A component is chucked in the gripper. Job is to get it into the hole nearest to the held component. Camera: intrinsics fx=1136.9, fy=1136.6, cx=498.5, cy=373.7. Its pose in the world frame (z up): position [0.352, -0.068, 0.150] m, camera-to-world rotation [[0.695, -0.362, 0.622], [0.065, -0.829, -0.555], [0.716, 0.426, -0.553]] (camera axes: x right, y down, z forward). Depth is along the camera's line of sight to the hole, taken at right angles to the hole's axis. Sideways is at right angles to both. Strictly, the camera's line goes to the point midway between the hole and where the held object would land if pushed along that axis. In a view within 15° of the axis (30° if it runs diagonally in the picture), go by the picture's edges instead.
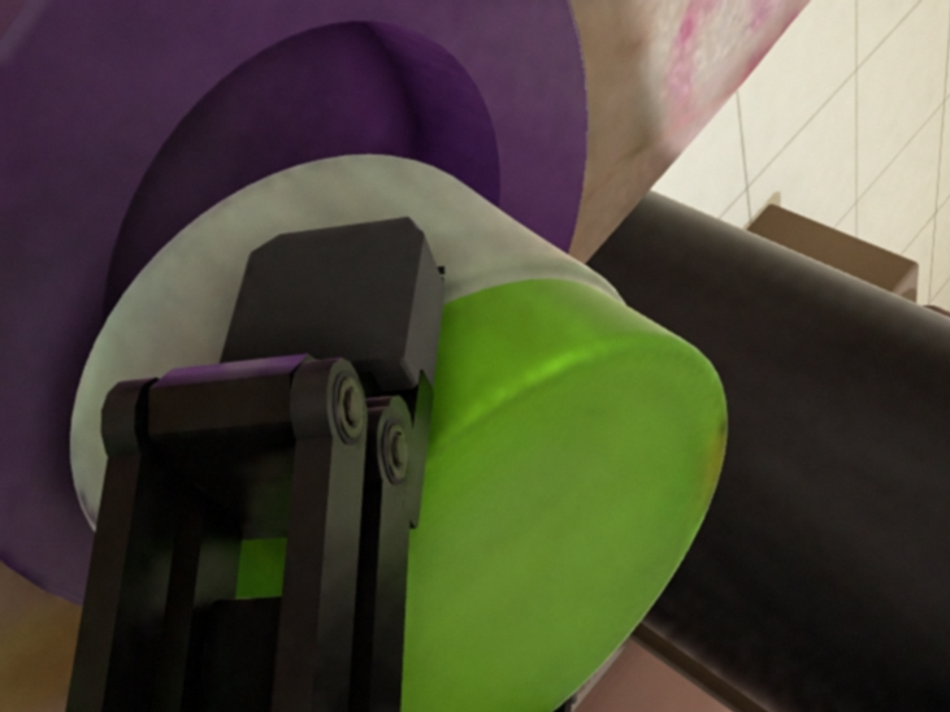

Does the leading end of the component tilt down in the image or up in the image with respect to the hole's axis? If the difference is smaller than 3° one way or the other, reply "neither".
Up
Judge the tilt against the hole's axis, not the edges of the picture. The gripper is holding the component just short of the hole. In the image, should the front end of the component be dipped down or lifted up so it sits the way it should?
down
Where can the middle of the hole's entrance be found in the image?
x=328, y=271
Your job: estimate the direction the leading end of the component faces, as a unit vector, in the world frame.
[0.12, 0.08, -0.99]
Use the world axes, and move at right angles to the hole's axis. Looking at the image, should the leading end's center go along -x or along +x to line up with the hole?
+x
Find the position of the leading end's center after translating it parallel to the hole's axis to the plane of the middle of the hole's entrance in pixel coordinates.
x=276, y=355
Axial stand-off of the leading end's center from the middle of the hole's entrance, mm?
5.0 mm
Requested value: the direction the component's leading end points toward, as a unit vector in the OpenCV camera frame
[-0.62, -0.53, 0.58]
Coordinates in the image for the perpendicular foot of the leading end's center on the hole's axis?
x=351, y=285
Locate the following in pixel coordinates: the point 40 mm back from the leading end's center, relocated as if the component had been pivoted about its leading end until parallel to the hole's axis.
x=510, y=515
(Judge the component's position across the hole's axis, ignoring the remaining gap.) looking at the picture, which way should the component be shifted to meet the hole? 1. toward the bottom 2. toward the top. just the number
2
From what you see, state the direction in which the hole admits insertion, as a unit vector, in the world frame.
[0.00, 0.00, -1.00]
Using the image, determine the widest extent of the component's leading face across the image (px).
481 px
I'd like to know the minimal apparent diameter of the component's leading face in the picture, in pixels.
327 px
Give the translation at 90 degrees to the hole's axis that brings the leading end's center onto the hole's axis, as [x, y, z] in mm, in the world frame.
[9.4, 10.0, 0.0]
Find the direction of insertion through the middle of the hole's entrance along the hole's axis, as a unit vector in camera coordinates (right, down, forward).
[-0.72, -0.43, 0.55]
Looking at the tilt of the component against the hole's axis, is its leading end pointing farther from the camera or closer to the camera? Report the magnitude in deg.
Farther, 2°
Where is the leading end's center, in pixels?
x=299, y=370
